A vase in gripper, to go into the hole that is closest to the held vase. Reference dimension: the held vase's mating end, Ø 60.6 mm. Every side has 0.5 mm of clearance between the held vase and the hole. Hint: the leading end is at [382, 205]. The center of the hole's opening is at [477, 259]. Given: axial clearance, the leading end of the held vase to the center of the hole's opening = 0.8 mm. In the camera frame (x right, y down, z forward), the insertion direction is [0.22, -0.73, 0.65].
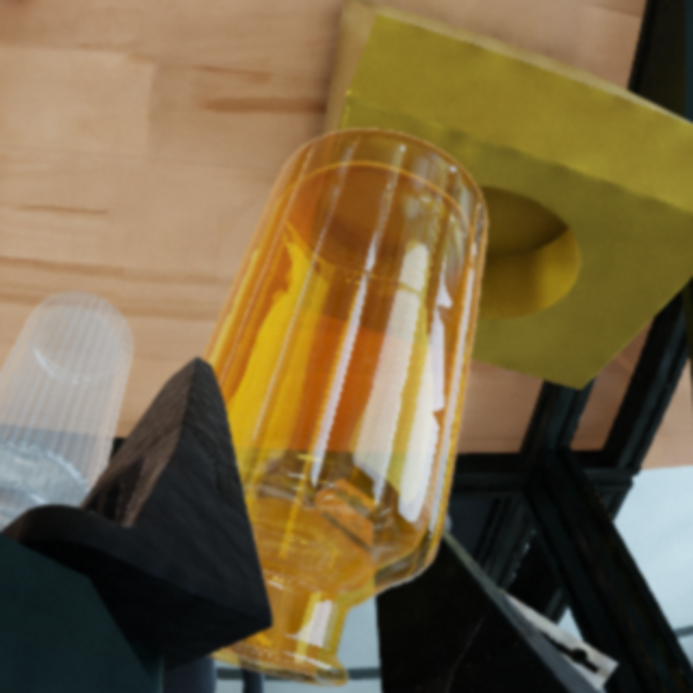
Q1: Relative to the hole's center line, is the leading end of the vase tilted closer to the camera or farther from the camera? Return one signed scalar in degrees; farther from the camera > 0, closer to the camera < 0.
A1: 1
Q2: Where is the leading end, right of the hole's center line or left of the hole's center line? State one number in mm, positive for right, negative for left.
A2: -30.2
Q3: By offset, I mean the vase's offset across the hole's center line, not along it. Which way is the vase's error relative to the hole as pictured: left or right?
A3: Left
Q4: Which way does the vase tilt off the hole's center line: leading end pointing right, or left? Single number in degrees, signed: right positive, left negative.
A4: 0
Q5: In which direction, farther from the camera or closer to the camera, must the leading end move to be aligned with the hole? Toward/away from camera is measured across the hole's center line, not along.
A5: Farther
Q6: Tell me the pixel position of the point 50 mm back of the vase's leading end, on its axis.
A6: [342, 354]
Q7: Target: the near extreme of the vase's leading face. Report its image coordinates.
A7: [391, 127]
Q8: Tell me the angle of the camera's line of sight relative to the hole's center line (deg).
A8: 50°
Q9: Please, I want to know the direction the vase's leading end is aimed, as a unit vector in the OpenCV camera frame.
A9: [0.22, -0.73, 0.65]
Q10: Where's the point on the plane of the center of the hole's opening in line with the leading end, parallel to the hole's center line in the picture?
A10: [383, 203]
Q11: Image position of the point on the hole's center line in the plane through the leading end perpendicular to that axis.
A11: [477, 261]
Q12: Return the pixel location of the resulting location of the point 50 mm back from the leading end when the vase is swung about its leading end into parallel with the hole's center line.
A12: [342, 355]
